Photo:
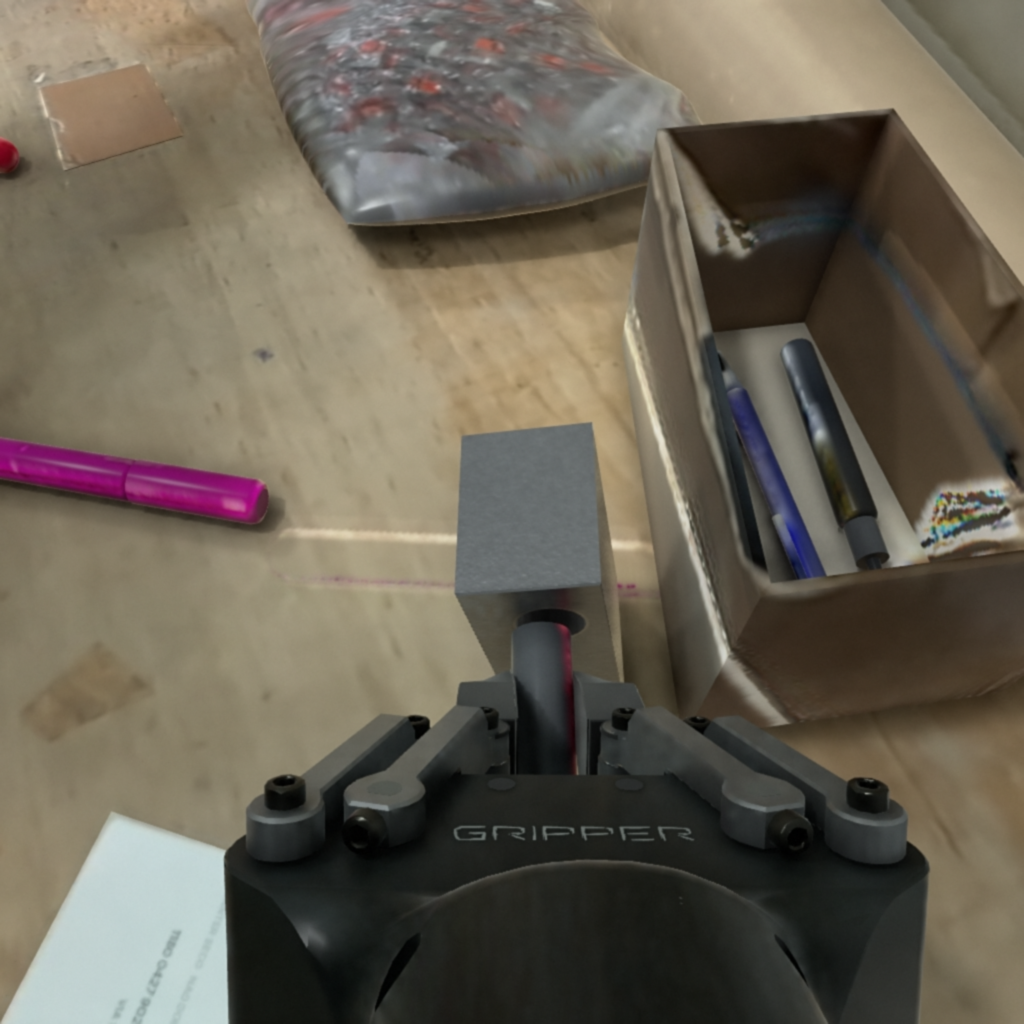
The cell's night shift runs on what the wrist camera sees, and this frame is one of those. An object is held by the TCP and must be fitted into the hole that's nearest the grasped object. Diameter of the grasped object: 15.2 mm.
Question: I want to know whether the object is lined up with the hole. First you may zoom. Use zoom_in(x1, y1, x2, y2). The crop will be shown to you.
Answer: zoom_in(380, 550, 670, 840)
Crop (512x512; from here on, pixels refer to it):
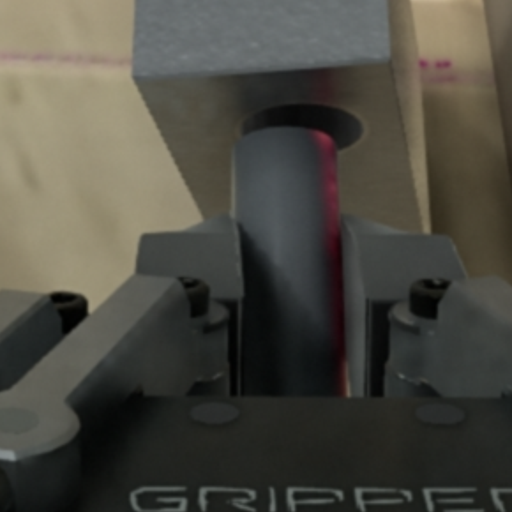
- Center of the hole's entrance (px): [301, 131]
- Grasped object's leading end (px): [284, 150]
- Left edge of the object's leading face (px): [232, 151]
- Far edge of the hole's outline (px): [301, 156]
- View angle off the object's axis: 65 degrees
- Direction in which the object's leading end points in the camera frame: [0.00, -0.83, 0.55]
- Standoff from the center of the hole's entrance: 3.0 mm
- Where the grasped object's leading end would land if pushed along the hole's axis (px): [284, 131]

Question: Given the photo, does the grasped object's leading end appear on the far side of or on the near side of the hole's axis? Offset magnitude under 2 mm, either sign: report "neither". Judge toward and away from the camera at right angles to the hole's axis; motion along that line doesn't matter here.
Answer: neither

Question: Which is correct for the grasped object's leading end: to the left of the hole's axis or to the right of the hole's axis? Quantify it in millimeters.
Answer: Left, 2.5 mm

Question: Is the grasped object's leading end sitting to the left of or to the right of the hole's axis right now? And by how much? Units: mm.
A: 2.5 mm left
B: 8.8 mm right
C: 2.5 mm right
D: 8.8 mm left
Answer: A
